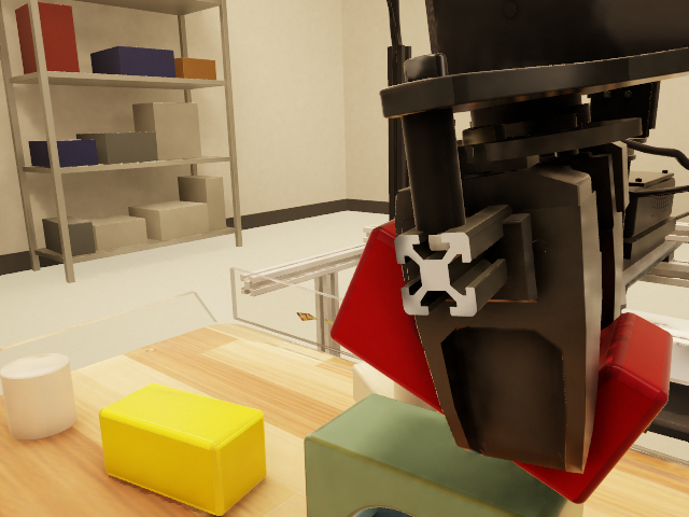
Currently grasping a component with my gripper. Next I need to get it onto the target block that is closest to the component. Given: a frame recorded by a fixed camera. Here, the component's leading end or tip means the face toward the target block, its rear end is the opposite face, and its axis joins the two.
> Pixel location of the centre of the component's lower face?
(465, 386)
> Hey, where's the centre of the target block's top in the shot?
(438, 444)
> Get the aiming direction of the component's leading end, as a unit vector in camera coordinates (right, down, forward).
[-0.32, 0.83, 0.45]
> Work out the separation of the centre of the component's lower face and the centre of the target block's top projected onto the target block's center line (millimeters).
17.2
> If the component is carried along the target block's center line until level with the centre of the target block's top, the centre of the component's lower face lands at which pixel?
(463, 455)
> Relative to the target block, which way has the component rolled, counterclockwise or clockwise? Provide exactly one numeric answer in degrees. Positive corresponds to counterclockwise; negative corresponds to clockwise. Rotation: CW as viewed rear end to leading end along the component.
7
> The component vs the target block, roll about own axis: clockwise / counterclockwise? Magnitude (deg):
7 degrees counterclockwise
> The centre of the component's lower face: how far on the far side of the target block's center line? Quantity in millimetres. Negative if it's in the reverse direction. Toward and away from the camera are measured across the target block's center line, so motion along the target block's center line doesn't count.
-4.0
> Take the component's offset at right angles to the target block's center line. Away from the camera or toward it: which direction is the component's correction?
Away from the camera.
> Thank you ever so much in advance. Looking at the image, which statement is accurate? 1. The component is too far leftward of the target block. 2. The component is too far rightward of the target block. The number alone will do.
2
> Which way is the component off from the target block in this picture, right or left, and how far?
Right, 5.8 mm
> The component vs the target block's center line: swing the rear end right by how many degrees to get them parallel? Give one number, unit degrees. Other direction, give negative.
-23
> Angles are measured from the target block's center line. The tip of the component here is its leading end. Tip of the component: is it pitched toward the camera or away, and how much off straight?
Away, 12°
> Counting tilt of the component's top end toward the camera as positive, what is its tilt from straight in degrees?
12°
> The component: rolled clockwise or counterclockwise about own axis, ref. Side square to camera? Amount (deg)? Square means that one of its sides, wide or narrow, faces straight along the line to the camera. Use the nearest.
4 degrees clockwise
